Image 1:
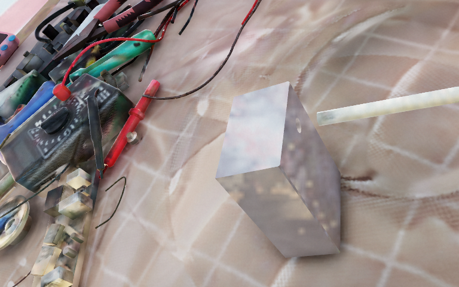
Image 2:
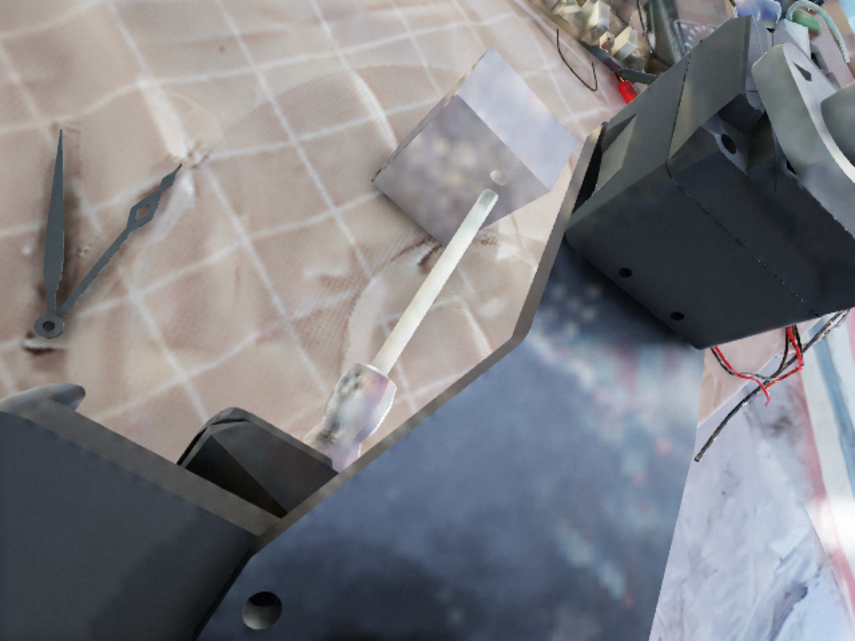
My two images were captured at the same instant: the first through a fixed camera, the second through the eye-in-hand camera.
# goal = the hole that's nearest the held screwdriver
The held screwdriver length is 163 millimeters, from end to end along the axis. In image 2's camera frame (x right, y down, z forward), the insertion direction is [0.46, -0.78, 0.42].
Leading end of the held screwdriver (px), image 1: [318, 119]
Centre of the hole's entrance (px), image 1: [298, 125]
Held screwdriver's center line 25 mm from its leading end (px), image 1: [375, 107]
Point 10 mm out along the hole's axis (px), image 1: [319, 120]
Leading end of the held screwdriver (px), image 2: [490, 194]
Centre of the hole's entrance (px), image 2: [499, 177]
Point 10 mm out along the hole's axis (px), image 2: [488, 195]
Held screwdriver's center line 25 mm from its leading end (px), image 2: [461, 245]
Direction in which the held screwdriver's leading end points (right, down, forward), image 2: [0.47, -0.82, 0.33]
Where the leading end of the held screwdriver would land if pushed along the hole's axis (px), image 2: [500, 178]
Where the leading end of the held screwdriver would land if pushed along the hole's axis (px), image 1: [298, 124]

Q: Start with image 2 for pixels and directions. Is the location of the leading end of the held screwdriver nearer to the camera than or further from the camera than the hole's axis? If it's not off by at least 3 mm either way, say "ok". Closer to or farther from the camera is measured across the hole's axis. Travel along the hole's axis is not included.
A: ok

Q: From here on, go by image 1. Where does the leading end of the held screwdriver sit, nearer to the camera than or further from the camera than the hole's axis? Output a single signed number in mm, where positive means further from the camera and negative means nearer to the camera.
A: 0.0
